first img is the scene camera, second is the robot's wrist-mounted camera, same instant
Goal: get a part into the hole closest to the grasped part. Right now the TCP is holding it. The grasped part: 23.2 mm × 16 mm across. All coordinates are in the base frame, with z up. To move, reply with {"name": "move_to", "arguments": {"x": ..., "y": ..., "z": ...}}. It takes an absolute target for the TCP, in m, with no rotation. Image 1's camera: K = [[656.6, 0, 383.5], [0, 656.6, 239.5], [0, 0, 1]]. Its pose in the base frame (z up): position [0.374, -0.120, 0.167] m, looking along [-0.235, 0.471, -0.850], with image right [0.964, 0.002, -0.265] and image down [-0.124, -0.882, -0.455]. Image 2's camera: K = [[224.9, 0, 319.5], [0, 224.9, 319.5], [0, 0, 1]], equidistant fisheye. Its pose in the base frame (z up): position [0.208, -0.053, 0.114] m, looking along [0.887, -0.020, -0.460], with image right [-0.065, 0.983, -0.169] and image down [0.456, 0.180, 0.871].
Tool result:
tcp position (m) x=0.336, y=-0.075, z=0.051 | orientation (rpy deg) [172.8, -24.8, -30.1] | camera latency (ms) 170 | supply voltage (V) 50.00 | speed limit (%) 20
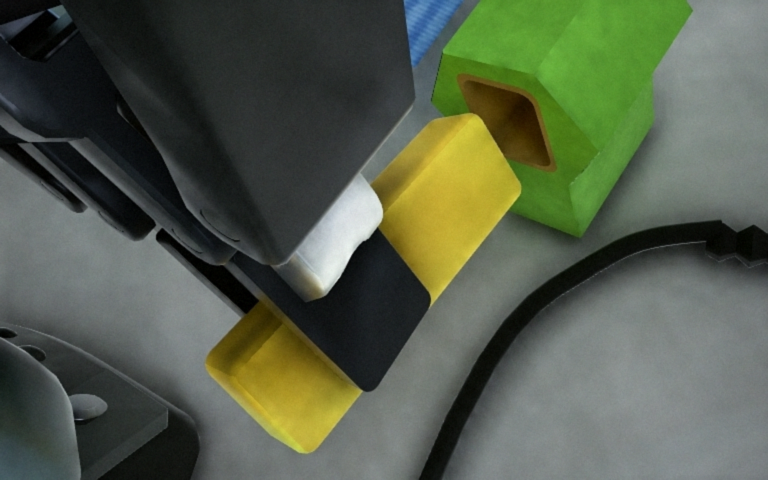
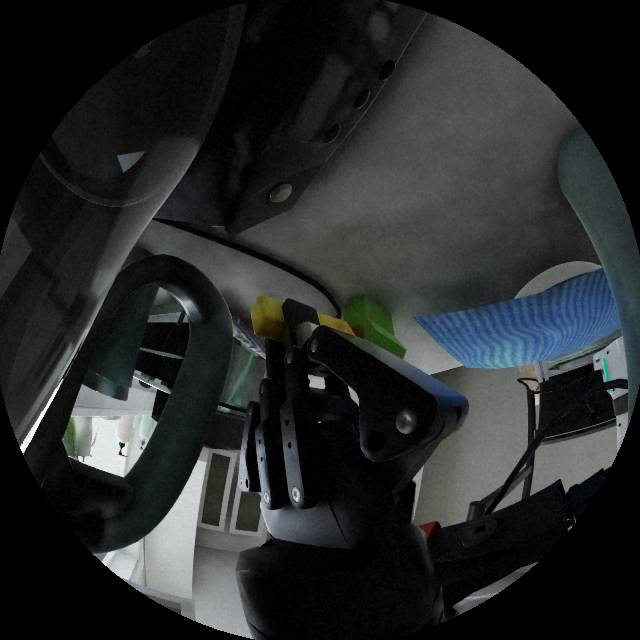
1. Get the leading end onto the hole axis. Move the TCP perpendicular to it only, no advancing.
{"name": "move_to", "arguments": {"x": 0.337, "y": -0.076, "z": 0.050}}
